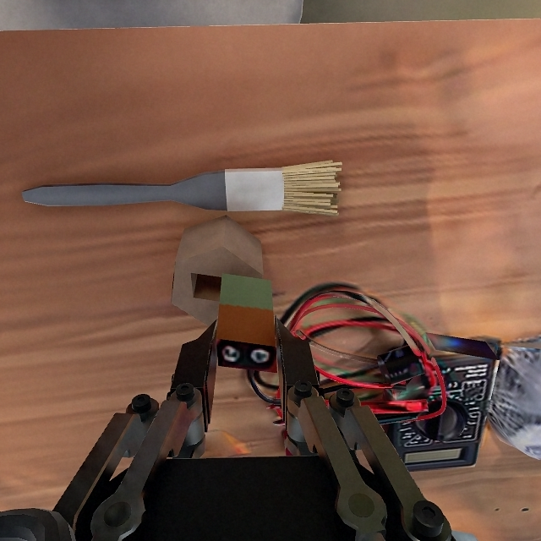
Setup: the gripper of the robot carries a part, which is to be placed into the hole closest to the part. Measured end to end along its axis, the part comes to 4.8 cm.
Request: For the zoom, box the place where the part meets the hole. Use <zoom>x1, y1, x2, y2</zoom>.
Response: <zoom>130, 200, 340, 410</zoom>
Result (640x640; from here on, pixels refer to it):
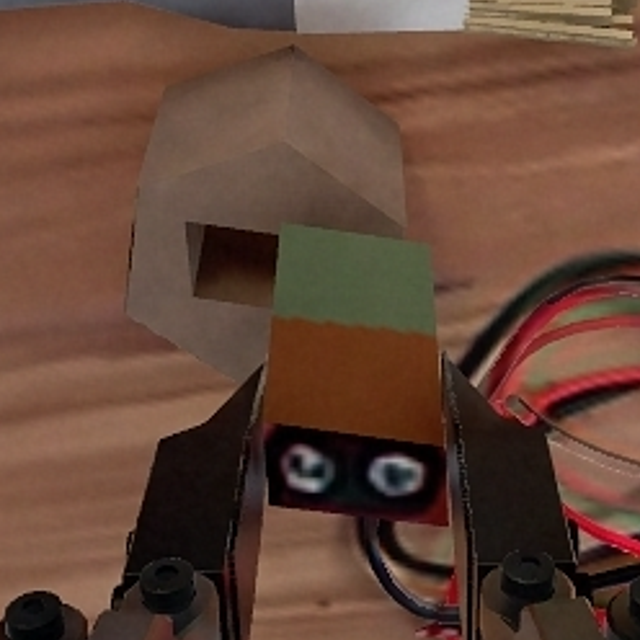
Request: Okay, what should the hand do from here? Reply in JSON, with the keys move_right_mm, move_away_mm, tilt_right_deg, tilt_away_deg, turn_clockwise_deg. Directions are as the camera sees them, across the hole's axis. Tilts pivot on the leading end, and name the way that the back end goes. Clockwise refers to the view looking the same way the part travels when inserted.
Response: {"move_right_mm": -17.1, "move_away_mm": 9.3, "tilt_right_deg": 0, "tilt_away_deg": -4, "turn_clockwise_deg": 0}
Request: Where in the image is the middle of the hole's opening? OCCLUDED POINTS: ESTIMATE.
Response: x=263, y=271
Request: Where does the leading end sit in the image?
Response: x=359, y=271
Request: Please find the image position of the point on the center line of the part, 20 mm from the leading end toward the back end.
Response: x=359, y=347
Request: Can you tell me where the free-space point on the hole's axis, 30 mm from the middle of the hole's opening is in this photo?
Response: x=252, y=373
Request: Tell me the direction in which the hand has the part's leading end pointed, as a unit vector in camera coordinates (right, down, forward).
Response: [-0.04, -0.57, 0.82]
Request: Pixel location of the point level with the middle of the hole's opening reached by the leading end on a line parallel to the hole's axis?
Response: x=359, y=232
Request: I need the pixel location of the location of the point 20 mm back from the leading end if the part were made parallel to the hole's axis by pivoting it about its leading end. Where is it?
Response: x=360, y=341
